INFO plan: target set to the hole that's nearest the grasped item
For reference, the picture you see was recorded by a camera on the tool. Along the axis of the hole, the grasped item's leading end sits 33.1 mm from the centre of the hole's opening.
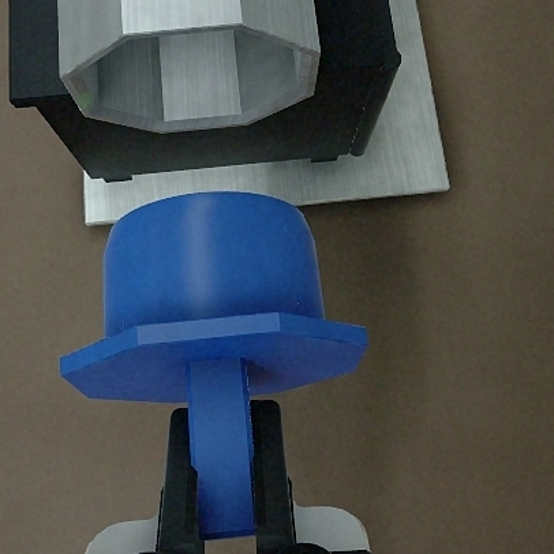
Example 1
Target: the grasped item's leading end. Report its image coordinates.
(208, 231)
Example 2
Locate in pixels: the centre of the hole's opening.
(195, 87)
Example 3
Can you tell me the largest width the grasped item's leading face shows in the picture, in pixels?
198
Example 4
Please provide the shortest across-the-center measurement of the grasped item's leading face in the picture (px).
74
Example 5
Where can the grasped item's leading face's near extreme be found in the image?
(205, 190)
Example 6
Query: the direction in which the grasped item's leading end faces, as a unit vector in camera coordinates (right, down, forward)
[-0.10, -0.89, 0.44]
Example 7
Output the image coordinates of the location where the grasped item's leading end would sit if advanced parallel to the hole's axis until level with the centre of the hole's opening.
(198, 101)
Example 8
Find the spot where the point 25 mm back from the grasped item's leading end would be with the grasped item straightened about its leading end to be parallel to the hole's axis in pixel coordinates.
(217, 340)
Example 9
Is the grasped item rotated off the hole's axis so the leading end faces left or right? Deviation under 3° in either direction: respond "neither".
neither
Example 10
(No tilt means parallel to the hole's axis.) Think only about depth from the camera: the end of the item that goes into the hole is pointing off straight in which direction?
Away from the camera
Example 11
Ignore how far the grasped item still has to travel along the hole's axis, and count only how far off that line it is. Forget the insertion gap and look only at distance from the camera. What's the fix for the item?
Move it toward the camera.
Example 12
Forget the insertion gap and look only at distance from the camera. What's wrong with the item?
Too far from the camera.
